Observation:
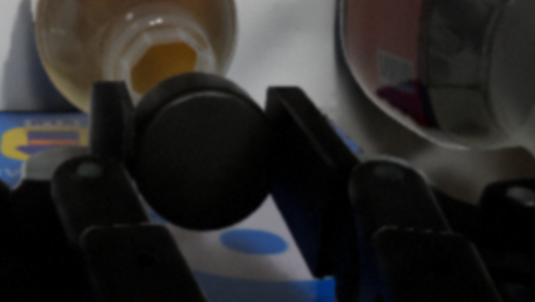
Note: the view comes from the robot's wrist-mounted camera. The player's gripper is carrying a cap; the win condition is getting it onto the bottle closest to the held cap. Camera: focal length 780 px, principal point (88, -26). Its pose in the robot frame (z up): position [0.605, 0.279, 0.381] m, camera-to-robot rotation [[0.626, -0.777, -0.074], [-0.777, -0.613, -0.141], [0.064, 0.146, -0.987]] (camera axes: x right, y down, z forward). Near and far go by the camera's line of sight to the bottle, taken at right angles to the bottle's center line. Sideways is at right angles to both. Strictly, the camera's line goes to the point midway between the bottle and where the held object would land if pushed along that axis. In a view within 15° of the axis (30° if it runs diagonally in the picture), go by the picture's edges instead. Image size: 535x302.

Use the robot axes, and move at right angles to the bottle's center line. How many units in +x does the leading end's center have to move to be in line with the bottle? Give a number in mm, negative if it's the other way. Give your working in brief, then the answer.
Move right ≈ 2.1 mm, along [0.93, -0.36, 0.00]
Move away from the camera ≈ -2.7 mm, along [-0.36, -0.93, 0.00]
x: 2.1 × 0.93 + -2.7 × -0.36 = 2.9 mm
Answer: 2.9
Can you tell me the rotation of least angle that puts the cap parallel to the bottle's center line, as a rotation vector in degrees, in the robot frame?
[4, -3, 0]
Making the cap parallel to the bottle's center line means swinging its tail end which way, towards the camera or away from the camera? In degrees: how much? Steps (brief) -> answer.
If it were straight, the cap would be seen about 23° from end-on
It's seen about 19° from end-on
Its tail end leans 23 - 19 = 4° towards the camera, so its leading end points away from the camera
Answer: 4° away
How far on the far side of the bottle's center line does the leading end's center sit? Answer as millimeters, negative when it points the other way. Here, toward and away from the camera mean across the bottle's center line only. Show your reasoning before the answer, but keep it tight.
Leading end at (195, 141), bottle at (171, 82)
Gap along the axis ≈ 32.1 mm
Pushed straight on, it lands at (169, 95)
Its miss has a component of 10.4 px away from the camera
Scale that way ≈ 3.82 px/mm
Offset = 10.4 / 3.82 = 2.7 mm
Answer: 2.7
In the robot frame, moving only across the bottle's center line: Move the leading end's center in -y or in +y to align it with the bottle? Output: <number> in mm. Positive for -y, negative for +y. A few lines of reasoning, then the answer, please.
Move right ≈ 2.1 mm, along [0.93, -0.36, 0.00]
Move away from the camera ≈ -2.7 mm, along [-0.36, -0.93, 0.00]
y: 2.1 × -0.36 + -2.7 × -0.93 = 1.8 mm
Answer: -1.8
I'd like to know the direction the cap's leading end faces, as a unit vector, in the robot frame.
[-0.05, -0.07, -1.00]
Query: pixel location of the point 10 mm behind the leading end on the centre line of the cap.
(204, 156)
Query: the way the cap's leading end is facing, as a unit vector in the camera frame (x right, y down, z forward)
[-0.04, -0.07, 1.00]
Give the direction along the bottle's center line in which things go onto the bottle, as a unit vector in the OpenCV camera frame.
[-0.06, -0.15, 0.99]
